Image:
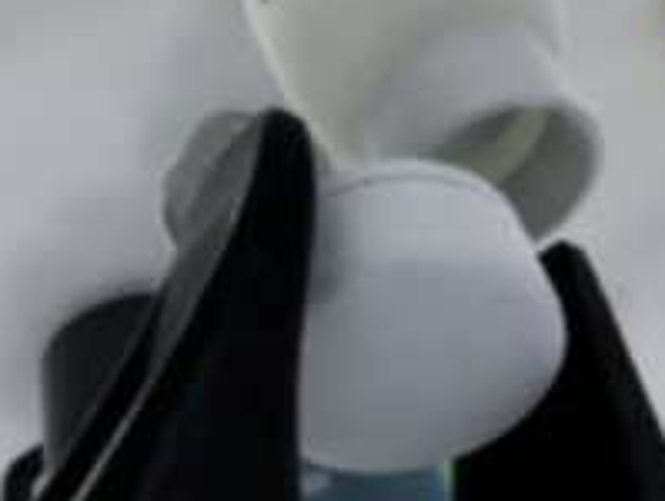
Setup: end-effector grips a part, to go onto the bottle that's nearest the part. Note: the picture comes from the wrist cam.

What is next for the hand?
Tilt the part's back end 10° further from the camera, pivoting on its leading end. Shift the part 20.7 mm to the right and 8.5 mm further from the camera. Then guide it straight on.
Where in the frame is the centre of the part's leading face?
x=388, y=285
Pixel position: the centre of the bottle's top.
x=502, y=189
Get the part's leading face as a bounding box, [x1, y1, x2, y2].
[242, 160, 524, 383]
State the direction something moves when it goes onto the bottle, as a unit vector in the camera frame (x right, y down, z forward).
[-0.30, -0.74, 0.60]
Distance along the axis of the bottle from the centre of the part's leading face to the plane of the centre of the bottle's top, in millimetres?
14.5 mm
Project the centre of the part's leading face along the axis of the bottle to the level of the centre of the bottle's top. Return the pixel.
x=361, y=213
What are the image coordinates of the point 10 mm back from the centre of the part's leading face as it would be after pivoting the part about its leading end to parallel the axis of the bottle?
x=409, y=342
